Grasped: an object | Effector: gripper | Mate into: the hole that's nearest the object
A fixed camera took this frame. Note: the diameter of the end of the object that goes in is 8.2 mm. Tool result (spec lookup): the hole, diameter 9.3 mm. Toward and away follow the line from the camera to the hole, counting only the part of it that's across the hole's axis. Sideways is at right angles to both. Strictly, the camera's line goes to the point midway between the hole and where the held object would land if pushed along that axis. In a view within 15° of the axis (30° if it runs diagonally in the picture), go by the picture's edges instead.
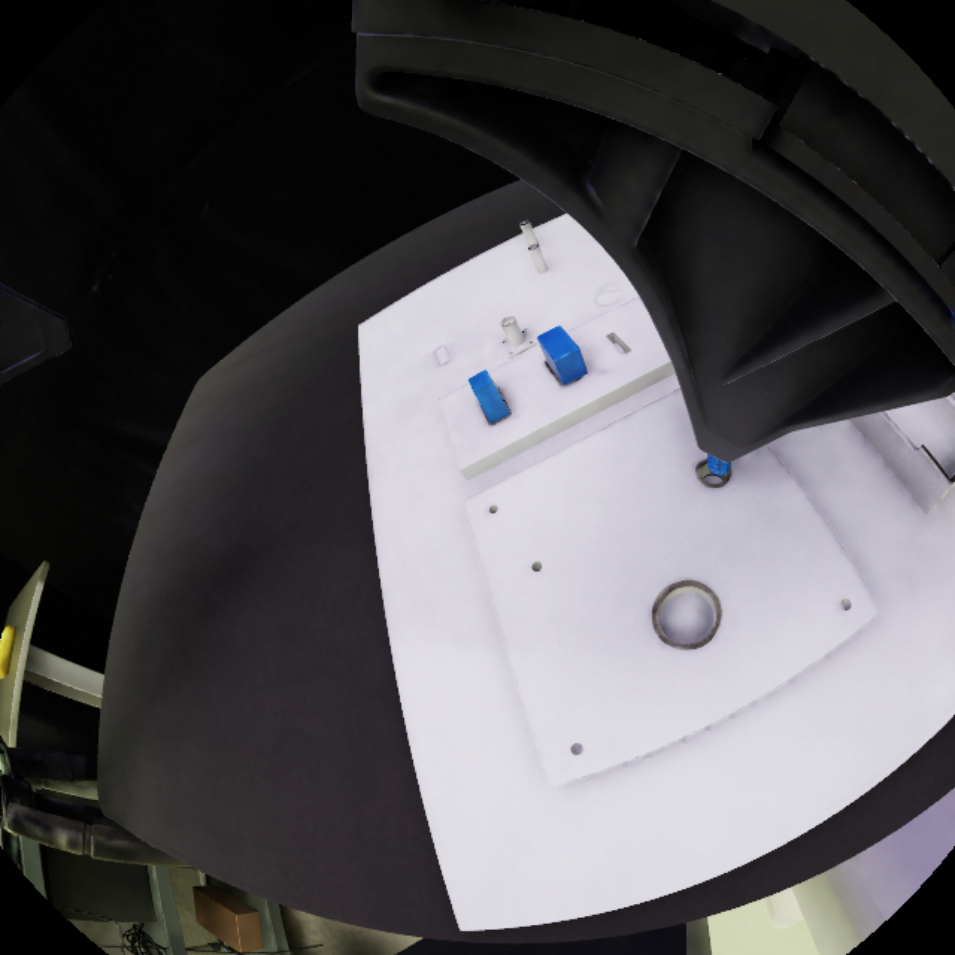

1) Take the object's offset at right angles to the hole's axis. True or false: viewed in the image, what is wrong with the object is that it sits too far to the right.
True

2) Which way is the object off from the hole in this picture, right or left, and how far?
Right, 1.7 mm

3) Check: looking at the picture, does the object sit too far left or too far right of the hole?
Too far right
